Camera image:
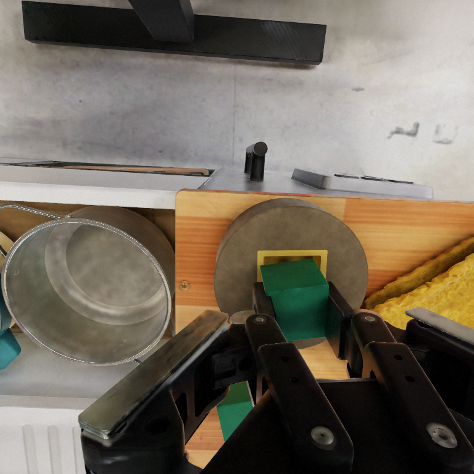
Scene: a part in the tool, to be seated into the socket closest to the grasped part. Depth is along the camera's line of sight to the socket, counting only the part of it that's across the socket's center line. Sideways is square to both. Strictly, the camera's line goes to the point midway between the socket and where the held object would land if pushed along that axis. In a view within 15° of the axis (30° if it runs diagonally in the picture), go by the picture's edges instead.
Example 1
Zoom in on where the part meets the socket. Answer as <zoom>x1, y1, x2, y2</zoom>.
<zoom>220, 210, 350, 340</zoom>
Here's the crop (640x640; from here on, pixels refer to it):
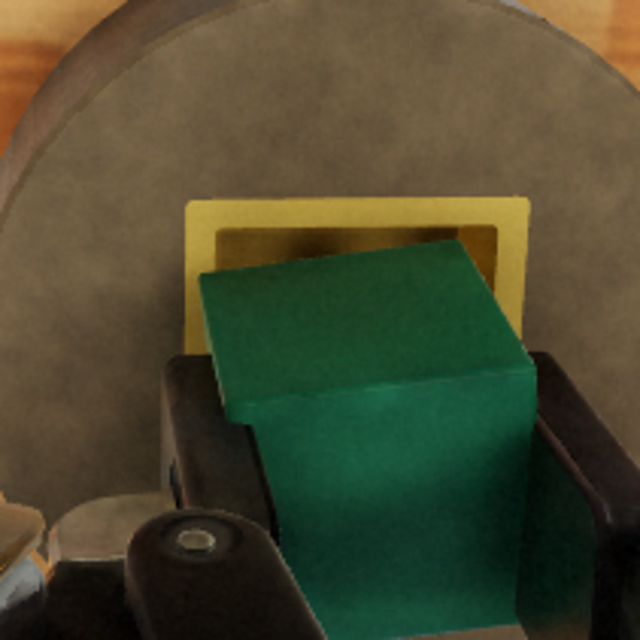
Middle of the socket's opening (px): (352, 358)
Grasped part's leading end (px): (338, 369)
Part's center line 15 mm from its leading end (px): (363, 439)
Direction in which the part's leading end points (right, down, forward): [-0.02, -0.35, 0.94]
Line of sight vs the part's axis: 30°
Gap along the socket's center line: 2 mm
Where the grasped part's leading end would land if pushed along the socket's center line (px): (336, 363)
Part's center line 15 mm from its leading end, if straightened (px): (363, 427)
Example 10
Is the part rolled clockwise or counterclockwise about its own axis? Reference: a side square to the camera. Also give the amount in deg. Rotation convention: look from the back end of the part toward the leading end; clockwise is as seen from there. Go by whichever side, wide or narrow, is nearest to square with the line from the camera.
13° clockwise
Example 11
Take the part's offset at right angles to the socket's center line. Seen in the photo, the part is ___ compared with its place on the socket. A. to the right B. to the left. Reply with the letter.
B
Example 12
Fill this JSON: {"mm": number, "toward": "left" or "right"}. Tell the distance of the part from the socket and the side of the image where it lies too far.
{"mm": 2, "toward": "left"}
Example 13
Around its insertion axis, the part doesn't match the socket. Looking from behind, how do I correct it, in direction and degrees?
Clockwise by 7°
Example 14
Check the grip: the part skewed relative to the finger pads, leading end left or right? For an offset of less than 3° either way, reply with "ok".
ok
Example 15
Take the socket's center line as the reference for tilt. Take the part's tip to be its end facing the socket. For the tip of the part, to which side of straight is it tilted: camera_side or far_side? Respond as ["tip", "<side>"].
["tip", "camera_side"]
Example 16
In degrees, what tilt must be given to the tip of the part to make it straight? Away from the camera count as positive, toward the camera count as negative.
+5°
